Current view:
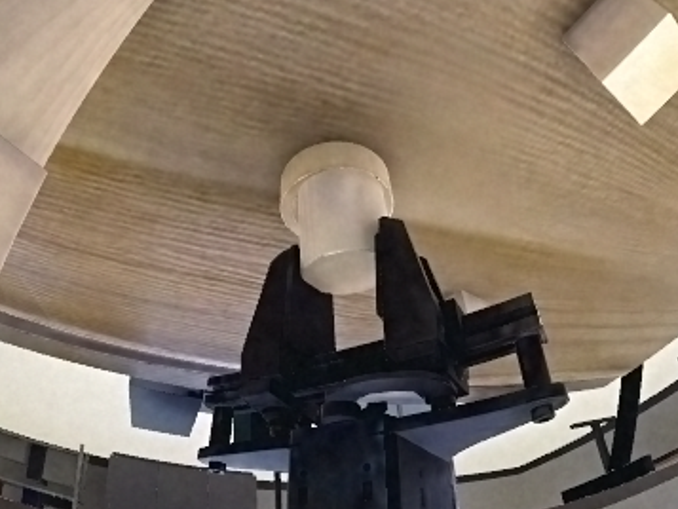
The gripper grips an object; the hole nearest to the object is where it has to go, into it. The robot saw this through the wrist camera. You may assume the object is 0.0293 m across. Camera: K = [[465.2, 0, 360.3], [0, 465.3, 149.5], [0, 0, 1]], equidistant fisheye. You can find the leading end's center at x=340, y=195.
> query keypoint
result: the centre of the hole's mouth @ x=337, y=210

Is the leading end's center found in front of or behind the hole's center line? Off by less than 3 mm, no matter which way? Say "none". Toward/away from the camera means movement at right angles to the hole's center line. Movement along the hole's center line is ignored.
in front
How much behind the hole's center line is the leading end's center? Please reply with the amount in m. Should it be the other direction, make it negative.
-0.011
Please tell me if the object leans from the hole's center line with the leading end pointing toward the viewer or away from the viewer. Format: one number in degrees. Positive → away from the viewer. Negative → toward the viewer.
-7.5
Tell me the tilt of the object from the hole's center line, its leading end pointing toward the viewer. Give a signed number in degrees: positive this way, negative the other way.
7.5
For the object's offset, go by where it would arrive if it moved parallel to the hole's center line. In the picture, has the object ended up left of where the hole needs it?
No
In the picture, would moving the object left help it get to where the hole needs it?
Yes
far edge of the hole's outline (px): x=339, y=239
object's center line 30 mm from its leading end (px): x=348, y=272
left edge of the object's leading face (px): x=298, y=199
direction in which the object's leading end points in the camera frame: [-0.11, -0.73, 0.67]
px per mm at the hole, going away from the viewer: 1.9
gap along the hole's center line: 0.003 m
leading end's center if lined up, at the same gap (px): x=337, y=217
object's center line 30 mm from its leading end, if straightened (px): x=346, y=265
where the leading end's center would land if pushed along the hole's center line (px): x=339, y=188
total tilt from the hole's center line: 7.6°
